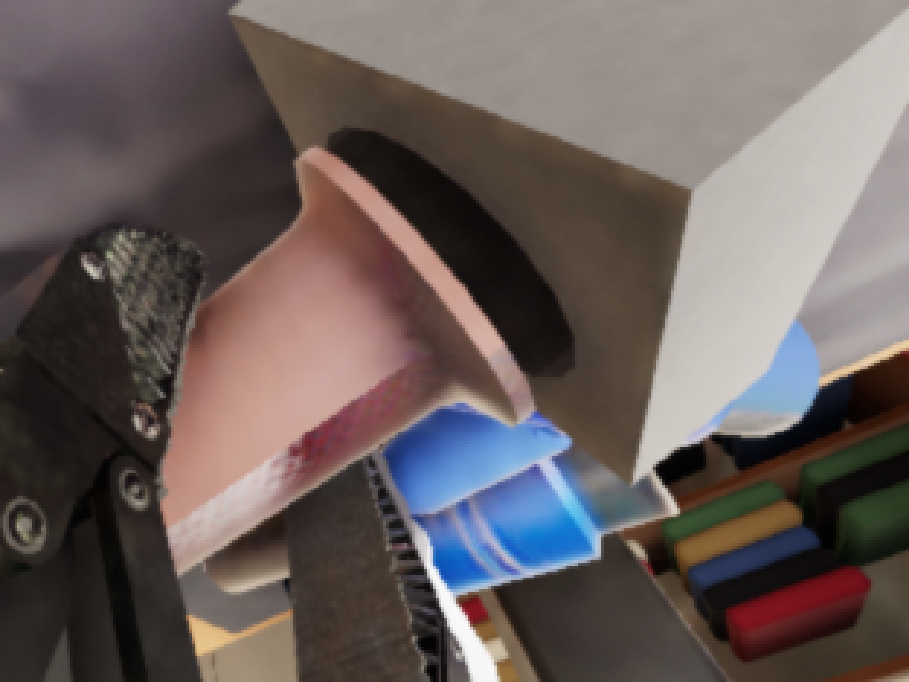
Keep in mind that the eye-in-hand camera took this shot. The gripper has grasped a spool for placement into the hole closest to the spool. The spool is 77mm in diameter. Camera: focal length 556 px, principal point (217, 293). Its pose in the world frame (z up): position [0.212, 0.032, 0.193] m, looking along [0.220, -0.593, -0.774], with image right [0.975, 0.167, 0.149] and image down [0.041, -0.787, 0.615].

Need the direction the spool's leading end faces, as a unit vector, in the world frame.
[0.71, 0.68, -0.17]
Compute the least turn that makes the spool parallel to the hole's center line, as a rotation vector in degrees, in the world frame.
[-5, 5, -2]
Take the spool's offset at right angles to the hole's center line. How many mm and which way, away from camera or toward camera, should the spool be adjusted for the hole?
5.7 mm away from the camera.
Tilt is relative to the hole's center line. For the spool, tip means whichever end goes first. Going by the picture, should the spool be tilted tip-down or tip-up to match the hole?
tip-up
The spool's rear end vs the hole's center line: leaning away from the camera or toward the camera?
away
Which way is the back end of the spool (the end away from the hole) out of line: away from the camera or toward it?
Away from the camera
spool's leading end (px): (408, 278)
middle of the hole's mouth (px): (432, 256)
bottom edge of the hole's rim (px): (551, 379)
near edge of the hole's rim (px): (486, 209)
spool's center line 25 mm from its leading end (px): (324, 341)
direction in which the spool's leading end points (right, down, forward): [0.78, -0.61, -0.12]
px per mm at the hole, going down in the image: 4.1
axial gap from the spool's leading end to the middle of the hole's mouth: 9.6 mm
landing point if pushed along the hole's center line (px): (439, 252)
